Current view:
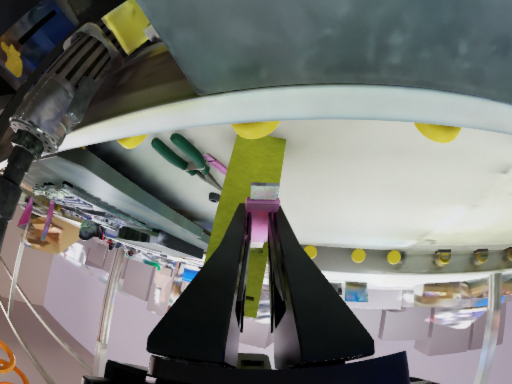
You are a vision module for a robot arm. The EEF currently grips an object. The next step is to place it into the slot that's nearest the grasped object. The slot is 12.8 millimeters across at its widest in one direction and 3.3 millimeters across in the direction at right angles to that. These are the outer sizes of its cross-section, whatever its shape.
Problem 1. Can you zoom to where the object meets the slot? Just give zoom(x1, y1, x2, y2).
zoom(210, 200, 310, 300)
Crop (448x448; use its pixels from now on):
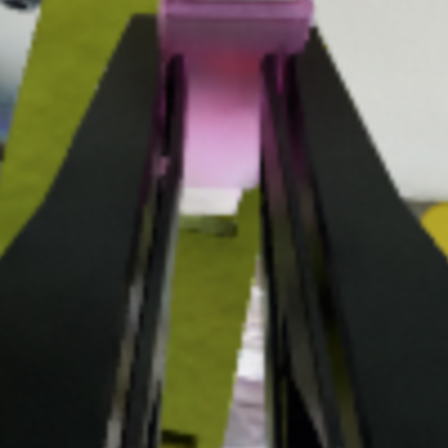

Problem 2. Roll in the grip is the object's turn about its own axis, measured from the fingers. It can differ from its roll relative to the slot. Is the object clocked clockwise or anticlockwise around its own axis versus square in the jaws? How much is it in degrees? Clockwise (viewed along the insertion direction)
1° anticlockwise

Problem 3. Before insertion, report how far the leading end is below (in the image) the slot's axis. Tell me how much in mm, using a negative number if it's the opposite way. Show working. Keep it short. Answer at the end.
Leading end at (204, 209), slot at (202, 223)
Gap along the axis ≈ 4.5 mm
Pushed straight in, it lands at (203, 213)
Its miss has a component of 10.6 px toward the top of the picture
Scale that way ≈ 5.36 px/mm
Offset = 10.6 / 5.36 = 2.0 mm
So: -2.0

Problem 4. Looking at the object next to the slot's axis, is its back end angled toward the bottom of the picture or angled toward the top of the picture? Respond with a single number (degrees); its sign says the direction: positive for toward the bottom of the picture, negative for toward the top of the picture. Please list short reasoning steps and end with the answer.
Leading end at (204, 209)
50 mm back along its center line: (217, 128)
If it were straight, that would be at (221, 149)
The difference has a component of 20.9 px toward the top of the picture
At about 7.26 px/mm, that's 20.9 / 7.26 = 2.9 mm
Its back end leans asin(2.9 / 50) = 3° that way, so its leading end points toward the bottom of the picture
So: -3
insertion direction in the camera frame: [-0.05, 0.38, 0.92]
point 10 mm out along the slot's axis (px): (205, 215)
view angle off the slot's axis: 9°
